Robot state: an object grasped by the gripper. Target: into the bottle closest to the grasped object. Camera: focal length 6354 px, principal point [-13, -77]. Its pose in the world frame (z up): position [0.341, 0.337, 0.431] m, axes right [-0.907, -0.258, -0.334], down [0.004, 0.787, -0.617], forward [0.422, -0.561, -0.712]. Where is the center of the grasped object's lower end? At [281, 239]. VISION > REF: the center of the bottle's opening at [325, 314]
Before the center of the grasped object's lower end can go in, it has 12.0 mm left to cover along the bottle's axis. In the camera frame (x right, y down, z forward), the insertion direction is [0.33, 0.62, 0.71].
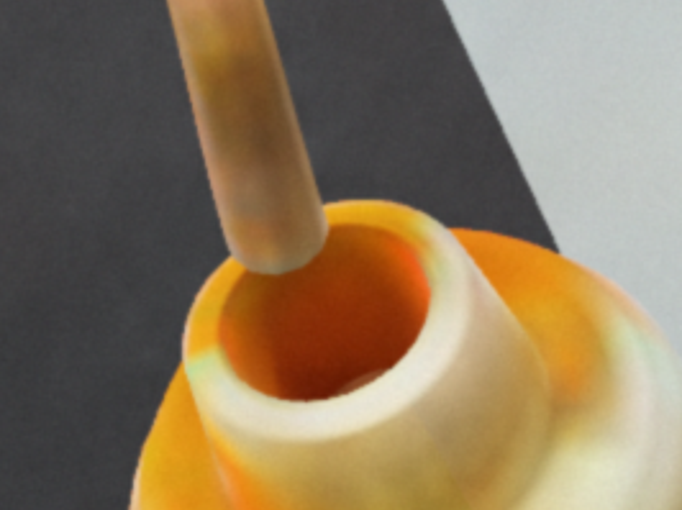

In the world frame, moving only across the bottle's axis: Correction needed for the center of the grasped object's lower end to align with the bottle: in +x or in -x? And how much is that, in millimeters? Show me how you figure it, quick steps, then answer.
Move right ≈ 0.3 mm, along [-0.81, -0.58, 0.00]
Move away from the camera ≈ 2.6 mm, along [0.58, -0.81, 0.00]
x: 0.3 × -0.81 + 2.6 × 0.58 = 1.3 mm
=> +x, 1.3 mm

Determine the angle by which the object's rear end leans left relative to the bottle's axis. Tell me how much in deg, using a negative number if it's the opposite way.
-2

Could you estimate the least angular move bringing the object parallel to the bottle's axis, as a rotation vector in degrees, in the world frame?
[2, 4, 0]

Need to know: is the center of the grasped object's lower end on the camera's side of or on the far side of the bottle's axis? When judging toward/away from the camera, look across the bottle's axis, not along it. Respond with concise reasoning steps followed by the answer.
Leading end at [281, 239], bottle at [325, 314]
Gap along the axis ≈ 12.0 mm
Pushed straight in, it lands at [334, 342]
Its miss has a component of 29.4 px towards the camera
Scale that way ≈ 11.36 px/mm
Offset = 29.4 / 11.36 = 2.6 mm
=> camera's side

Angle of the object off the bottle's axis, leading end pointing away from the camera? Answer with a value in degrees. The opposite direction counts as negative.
+4

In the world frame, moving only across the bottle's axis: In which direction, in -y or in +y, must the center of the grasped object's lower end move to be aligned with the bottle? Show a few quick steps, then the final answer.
Move right ≈ 0.3 mm, along [-0.81, -0.58, 0.00]
Move away from the camera ≈ 2.6 mm, along [0.58, -0.81, 0.00]
y: 0.3 × -0.58 + 2.6 × -0.81 = -2.3 mm
=> -y

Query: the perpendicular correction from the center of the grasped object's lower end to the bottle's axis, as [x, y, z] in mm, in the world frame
[1.2, -2.3, 0.0]

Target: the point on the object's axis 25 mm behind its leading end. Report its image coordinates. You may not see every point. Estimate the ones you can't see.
[183, 23]

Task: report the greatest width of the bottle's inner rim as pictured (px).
215 px

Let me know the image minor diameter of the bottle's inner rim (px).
162 px

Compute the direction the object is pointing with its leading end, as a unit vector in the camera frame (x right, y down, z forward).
[0.28, 0.59, 0.76]

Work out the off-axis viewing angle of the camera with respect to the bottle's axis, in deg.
40°

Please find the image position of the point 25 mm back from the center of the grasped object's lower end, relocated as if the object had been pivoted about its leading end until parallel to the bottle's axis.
[162, 10]
